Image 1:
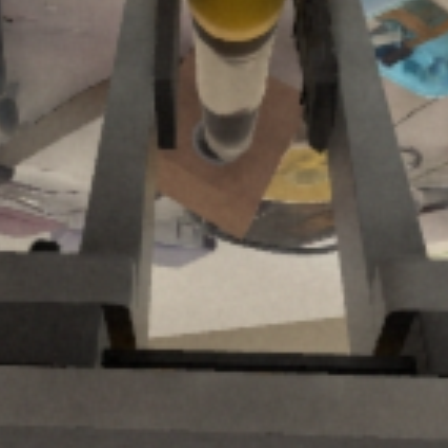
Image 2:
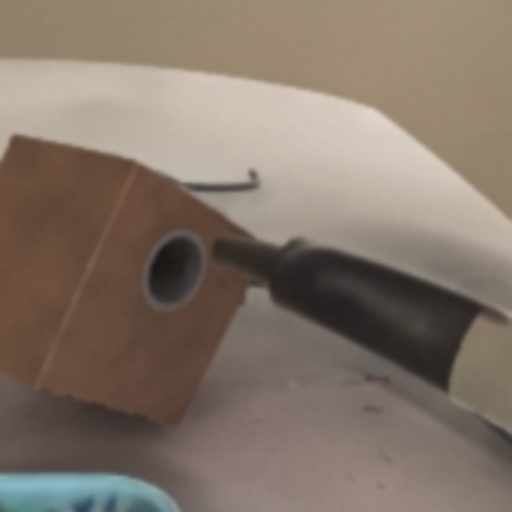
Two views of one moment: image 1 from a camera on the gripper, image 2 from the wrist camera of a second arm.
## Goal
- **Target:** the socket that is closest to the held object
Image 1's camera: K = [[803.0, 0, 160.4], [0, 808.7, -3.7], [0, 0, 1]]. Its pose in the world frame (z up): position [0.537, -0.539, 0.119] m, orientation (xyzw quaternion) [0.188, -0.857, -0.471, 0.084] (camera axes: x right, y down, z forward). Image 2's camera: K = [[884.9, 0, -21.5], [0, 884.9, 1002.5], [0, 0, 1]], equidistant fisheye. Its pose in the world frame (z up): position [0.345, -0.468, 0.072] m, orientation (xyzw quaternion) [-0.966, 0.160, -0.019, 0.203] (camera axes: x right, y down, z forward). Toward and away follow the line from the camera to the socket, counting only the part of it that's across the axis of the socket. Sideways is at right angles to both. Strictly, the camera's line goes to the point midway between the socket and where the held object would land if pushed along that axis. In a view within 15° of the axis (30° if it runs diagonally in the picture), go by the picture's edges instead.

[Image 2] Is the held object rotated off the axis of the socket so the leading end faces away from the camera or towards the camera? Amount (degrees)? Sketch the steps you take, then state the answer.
Leading end at [222, 248]
30 mm back along its center line: [386, 311]
If it were straight, that would be at [375, 314]
The difference has a component of 9.0 px away from the camera
At about 2.95 px/mm, that's 9.0 / 2.95 = 3.1 mm
Its rear end leans asin(3.1 / 30) = 6° that way, so its leading end points towards the camera
Final answer: 6° towards
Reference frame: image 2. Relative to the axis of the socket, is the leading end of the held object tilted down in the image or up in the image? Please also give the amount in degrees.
3° down
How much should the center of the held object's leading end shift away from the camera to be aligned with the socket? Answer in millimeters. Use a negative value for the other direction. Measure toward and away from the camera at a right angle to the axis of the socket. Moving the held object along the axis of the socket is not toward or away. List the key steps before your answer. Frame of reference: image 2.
Image 2: leading end at [222, 248], socket at [175, 271]
Image 1: leading end at [227, 152], socket at [218, 139]
Let g be the gap along the axis, d the offset away from image 2's camera, and s the offset downward in image 2
s ≈ -7.2 mm
In image 2 it looks 5.5 mm out along the axis: 0.79 g + 0.61 d + 0.02 s = 5.5
In image 1 it looks 3.8 mm across the axis (right is positive): -0.99 d + 0.1 s = 3.8
Solving: g = 10.7 mm, d = -4.6 mm
Final answer: 4.6
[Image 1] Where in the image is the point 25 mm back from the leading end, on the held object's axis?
[229, 118]
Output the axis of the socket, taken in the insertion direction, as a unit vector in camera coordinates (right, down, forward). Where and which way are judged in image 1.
[-0.06, 0.54, 0.84]
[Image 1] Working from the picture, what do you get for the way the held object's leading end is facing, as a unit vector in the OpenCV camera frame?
[0.05, 0.54, 0.84]
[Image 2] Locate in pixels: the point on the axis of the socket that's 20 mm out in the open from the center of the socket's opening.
[265, 308]
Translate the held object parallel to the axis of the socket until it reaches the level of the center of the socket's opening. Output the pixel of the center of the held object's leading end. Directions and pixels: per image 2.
[173, 231]
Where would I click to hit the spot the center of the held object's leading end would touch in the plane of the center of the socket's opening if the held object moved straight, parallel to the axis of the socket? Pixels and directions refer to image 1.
[223, 164]
